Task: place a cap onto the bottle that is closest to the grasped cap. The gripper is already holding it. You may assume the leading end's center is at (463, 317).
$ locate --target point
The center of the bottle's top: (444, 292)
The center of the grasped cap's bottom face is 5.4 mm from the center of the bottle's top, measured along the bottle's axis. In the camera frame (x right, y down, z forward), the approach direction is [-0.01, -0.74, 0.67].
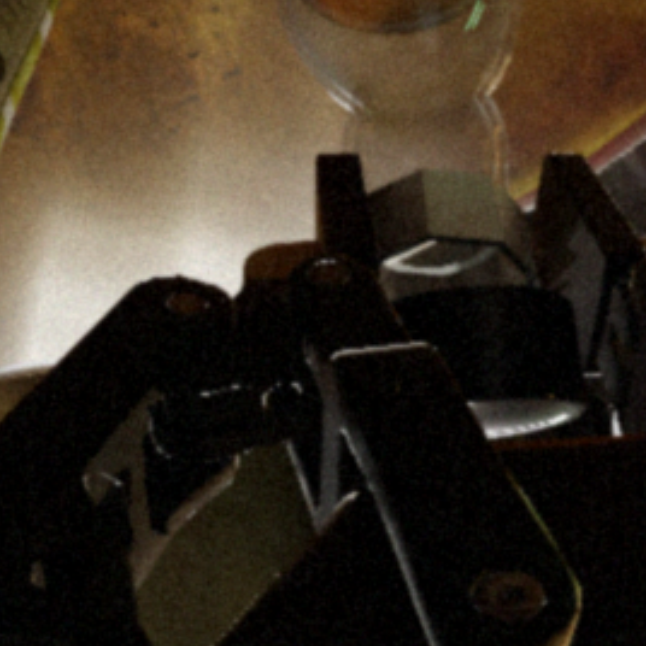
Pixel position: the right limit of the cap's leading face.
(574, 305)

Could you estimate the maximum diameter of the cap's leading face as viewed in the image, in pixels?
220 px

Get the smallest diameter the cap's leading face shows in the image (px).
61 px

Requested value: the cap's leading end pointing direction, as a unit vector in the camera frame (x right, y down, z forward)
[-0.04, -0.91, 0.41]

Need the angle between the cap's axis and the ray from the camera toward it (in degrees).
74.2°

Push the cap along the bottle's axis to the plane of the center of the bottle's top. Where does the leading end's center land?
(460, 289)

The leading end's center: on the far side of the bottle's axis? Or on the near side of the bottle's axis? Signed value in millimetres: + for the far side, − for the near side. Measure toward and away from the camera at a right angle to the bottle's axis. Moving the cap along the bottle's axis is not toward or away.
-0.1

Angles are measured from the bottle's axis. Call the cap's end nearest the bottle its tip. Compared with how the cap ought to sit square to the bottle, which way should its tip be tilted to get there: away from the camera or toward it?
Away from the camera

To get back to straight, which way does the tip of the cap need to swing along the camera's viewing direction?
Away from the camera
